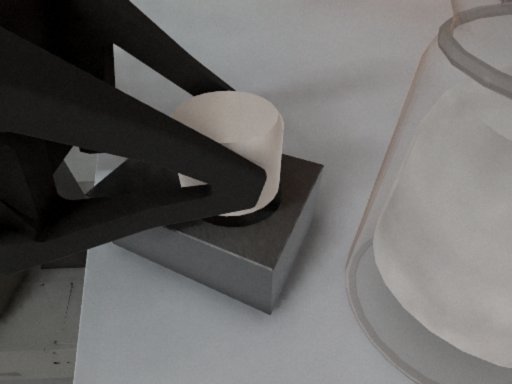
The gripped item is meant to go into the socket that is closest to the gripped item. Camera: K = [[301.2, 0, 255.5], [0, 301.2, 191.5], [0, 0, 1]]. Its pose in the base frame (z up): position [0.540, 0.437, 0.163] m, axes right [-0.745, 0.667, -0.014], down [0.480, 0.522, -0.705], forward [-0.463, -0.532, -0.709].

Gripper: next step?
Shift the gripped item 9.0 mm away from the camera. Then slide it straight in.
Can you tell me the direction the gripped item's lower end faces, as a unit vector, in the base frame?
[0.01, 0.01, -1.00]
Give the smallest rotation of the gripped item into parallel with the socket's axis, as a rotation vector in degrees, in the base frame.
[-1, 1, 0]
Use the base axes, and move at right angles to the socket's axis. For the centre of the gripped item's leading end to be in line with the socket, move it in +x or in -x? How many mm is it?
-x, 6.0 mm
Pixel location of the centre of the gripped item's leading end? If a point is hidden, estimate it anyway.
(230, 181)
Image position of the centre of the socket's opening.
(233, 190)
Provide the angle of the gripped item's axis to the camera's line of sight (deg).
48°
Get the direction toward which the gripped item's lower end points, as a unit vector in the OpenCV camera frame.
[0.01, 0.72, 0.70]
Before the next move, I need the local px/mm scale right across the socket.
2.3
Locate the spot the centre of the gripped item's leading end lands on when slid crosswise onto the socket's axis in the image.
(231, 165)
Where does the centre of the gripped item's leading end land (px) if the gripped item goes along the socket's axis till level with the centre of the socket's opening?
(232, 205)
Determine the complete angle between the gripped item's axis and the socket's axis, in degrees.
1°
